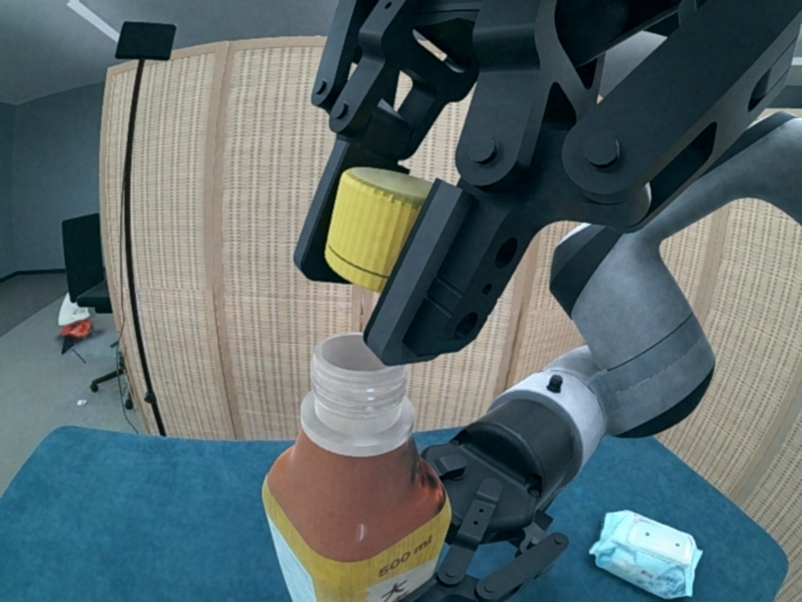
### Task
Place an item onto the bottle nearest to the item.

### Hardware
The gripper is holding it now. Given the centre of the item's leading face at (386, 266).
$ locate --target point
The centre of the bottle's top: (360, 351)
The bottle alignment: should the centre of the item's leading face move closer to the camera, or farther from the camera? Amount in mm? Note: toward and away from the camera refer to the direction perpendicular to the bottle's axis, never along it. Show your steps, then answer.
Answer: Lower end at (386, 266), bottle at (360, 351)
Gap along the axis ≈ 23.3 mm
Pushed straight on, it lands at (379, 350)
Its miss has a component of 1.4 px farther from the camera
Scale that way ≈ 1.65 px/mm
Offset = 1.4 / 1.65 = 0.8 mm
Final answer: closer, 0.8 mm

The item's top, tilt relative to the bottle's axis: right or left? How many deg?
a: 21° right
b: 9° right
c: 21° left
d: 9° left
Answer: b

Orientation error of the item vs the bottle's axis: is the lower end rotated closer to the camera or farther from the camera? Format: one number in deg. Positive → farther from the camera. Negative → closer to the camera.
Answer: 12

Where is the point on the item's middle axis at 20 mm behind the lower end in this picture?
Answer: (407, 188)

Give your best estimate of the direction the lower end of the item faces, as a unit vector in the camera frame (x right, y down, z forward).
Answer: [-0.26, 0.84, 0.47]

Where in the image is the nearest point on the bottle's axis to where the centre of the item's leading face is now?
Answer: (365, 265)

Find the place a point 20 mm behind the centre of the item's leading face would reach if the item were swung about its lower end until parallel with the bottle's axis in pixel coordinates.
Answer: (393, 185)
